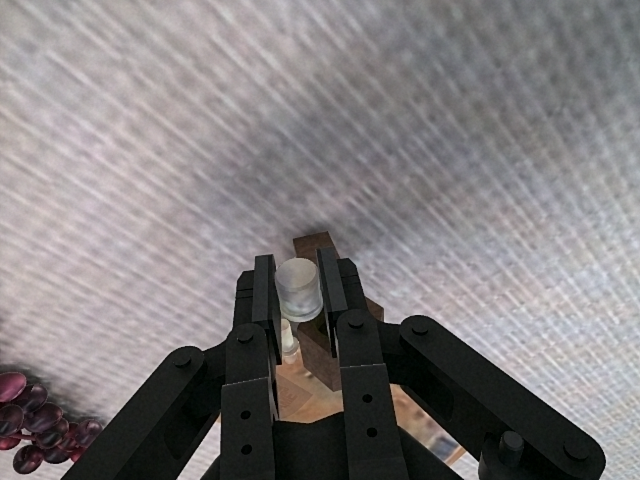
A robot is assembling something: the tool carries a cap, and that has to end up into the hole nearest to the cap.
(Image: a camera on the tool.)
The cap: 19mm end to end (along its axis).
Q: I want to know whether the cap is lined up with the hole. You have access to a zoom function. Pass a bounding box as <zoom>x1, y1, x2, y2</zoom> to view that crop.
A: <zoom>190, 190, 400, 400</zoom>
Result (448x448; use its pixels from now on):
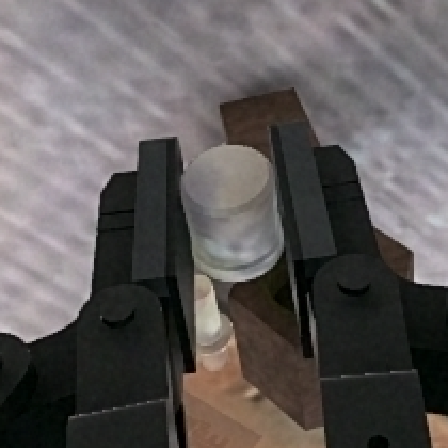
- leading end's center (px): [237, 244]
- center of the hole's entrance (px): [321, 272]
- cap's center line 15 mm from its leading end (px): [229, 189]
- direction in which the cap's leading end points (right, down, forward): [0.08, 0.73, 0.68]
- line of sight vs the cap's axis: 40°
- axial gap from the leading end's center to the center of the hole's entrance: 11.3 mm
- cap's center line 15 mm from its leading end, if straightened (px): [227, 184]
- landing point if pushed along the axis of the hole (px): [245, 285]
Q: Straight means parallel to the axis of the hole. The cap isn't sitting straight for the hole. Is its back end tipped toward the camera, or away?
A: Toward
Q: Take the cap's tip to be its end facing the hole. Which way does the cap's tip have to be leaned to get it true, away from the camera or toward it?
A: Toward
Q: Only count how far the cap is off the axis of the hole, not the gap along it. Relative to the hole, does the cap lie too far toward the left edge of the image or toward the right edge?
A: It lies too far toward the left edge.
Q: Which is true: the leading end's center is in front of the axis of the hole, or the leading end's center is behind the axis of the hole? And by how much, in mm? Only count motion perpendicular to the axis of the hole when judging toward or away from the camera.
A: in front, 0.6 mm
